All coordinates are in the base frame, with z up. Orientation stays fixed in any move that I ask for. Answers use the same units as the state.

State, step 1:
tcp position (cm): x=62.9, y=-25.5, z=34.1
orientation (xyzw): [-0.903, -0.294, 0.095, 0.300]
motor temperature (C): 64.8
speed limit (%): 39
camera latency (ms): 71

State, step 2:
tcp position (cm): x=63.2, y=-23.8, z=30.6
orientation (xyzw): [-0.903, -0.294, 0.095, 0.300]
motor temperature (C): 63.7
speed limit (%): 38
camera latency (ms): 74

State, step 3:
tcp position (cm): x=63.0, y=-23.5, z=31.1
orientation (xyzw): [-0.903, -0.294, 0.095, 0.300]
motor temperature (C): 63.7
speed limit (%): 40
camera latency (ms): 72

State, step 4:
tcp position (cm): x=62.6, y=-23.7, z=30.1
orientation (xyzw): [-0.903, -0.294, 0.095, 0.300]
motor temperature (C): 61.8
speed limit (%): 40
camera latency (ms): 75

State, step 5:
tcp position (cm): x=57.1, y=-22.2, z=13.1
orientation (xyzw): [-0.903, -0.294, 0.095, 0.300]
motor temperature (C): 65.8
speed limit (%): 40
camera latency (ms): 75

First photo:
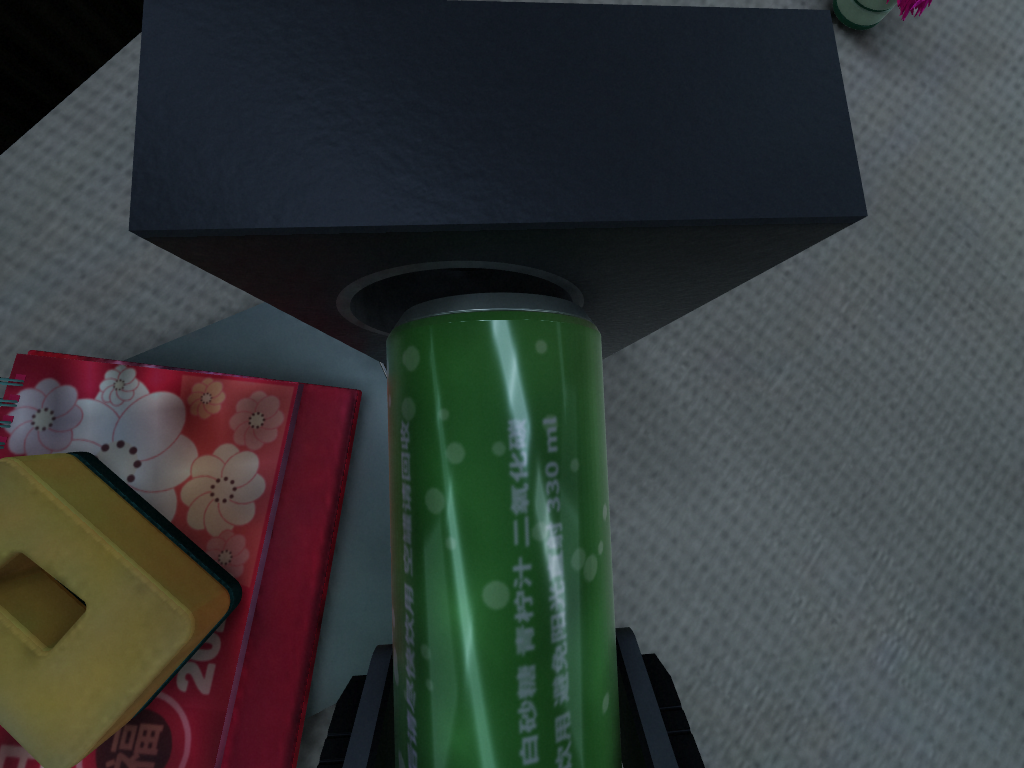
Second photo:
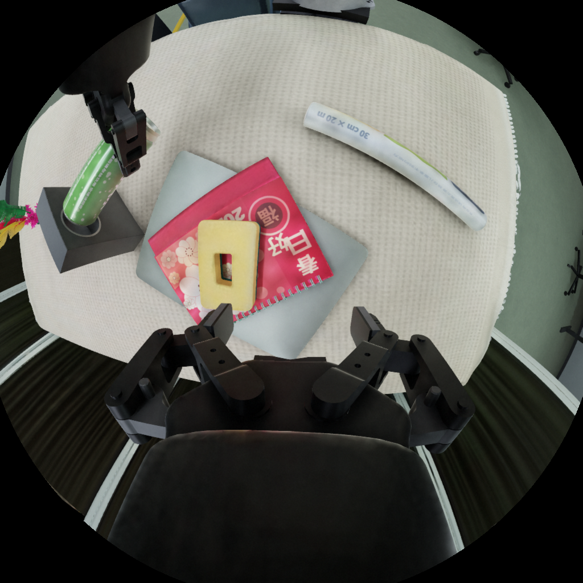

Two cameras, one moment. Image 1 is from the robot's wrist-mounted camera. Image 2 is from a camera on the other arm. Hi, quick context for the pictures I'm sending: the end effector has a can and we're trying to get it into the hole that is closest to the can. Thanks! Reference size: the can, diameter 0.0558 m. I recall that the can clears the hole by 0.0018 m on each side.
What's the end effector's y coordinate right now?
-22.2 cm
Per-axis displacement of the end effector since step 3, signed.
x=-5.9, y=1.3, z=-18.0
